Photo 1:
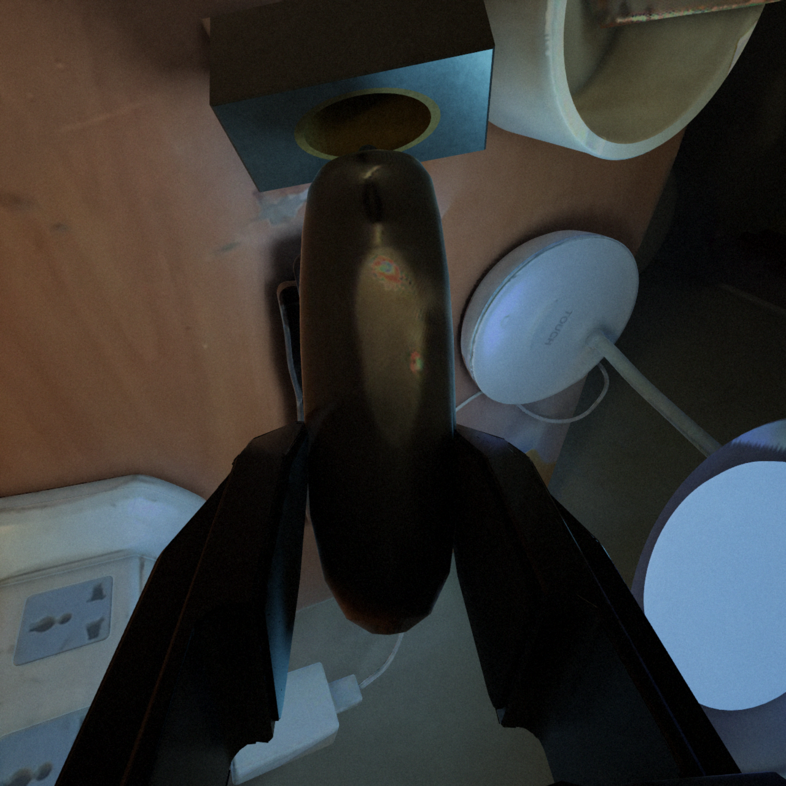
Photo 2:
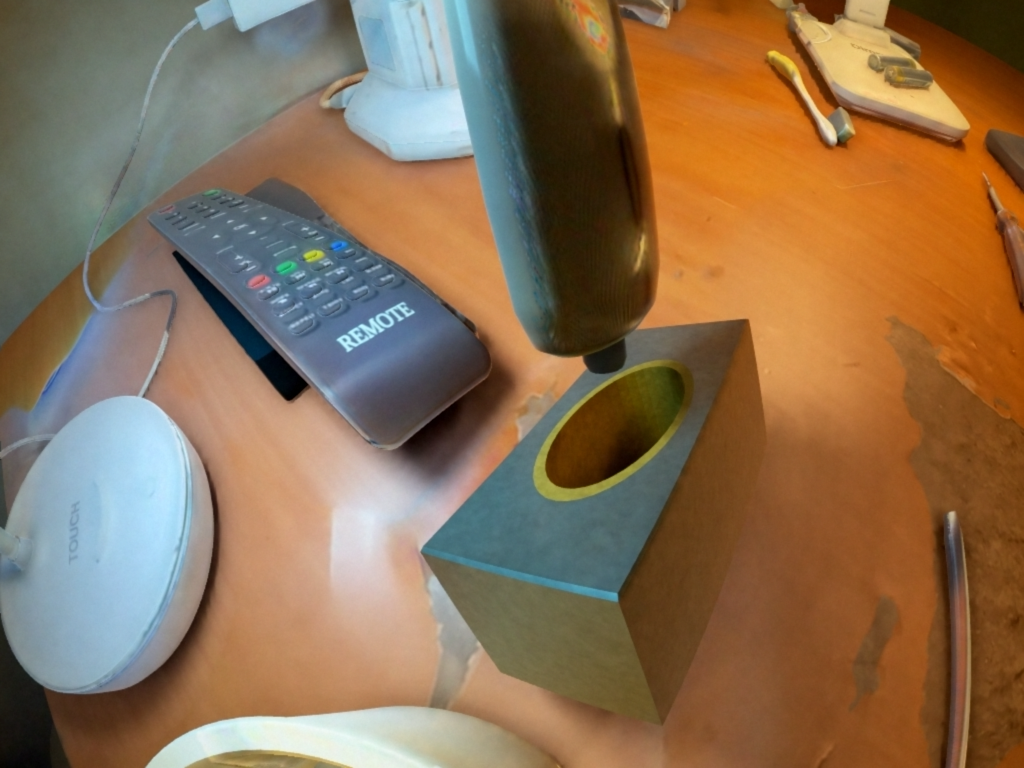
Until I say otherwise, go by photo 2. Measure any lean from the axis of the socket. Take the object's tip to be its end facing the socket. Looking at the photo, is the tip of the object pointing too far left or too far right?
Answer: It's pointing too far left.
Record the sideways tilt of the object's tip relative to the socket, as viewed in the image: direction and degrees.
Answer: Left, 9°
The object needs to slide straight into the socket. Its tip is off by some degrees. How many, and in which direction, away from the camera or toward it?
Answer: 2 degrees, away from the camera.
